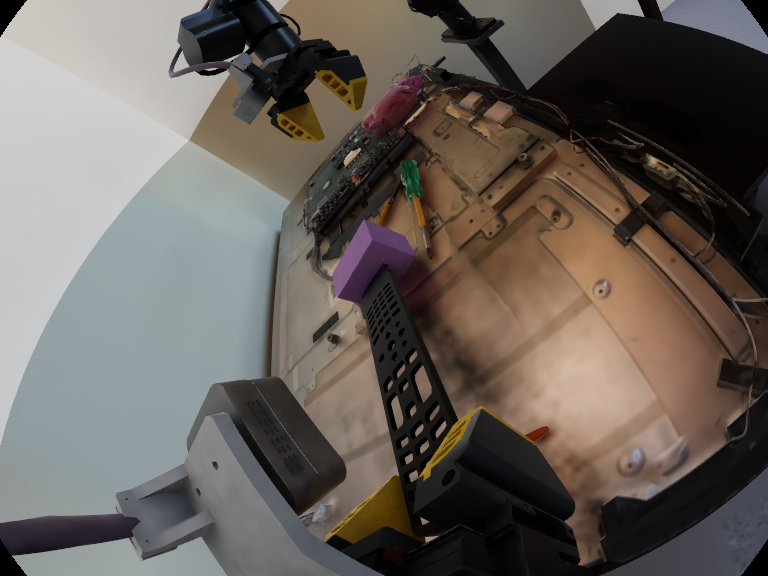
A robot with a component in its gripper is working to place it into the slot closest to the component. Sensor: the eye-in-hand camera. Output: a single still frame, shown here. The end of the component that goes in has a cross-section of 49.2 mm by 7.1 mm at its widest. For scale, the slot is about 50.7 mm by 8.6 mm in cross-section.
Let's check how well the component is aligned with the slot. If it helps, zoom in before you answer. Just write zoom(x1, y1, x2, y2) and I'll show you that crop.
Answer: zoom(250, 180, 500, 430)
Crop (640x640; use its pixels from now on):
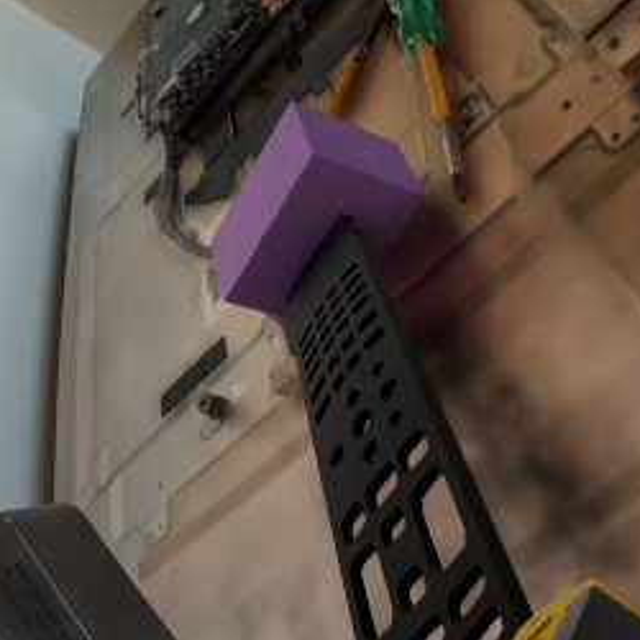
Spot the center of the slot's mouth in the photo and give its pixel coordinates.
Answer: x=318, y=259
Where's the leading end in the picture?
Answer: x=320, y=265
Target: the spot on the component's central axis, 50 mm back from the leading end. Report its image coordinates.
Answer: x=338, y=323
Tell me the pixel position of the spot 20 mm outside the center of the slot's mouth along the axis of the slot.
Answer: x=329, y=290
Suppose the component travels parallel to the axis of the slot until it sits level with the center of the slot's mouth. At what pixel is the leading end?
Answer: x=319, y=262
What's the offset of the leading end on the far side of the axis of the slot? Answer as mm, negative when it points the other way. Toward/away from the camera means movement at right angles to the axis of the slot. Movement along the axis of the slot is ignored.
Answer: 1.5
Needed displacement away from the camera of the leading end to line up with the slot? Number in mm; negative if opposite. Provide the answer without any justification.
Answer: -1.5
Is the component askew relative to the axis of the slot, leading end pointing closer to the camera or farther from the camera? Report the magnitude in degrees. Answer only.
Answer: Farther, 14°
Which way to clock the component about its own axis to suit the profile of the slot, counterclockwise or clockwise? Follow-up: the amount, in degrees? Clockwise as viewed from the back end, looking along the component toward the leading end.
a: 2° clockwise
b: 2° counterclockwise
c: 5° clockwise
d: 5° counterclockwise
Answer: d
